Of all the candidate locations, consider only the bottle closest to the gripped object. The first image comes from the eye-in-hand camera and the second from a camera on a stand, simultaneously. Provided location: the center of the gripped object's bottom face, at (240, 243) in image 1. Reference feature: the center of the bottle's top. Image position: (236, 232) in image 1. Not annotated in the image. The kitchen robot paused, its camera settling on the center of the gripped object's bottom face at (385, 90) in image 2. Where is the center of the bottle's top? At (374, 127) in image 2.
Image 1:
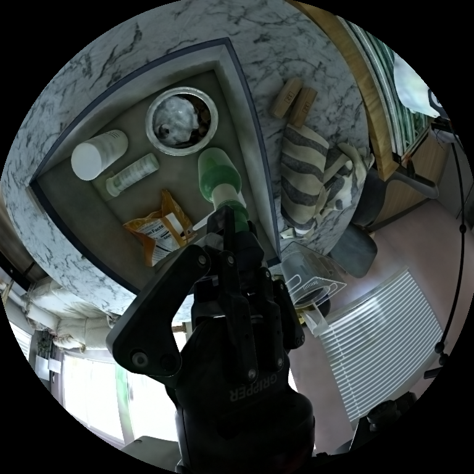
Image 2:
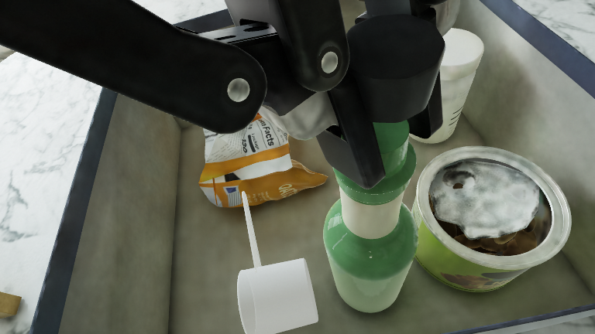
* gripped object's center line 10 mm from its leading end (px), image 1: (245, 254)
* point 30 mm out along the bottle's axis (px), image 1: (246, 263)
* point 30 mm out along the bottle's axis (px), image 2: (379, 37)
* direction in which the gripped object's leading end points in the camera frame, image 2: [0.16, 0.50, 0.85]
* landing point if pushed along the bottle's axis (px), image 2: (382, 126)
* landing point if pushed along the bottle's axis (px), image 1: (235, 229)
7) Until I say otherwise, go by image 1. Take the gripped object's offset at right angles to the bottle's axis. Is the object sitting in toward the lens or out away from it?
in
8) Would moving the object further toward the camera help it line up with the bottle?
No
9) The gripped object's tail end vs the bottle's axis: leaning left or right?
right
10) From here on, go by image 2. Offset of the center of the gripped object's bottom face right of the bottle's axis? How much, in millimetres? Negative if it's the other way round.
2.2
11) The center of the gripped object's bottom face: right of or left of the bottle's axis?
right
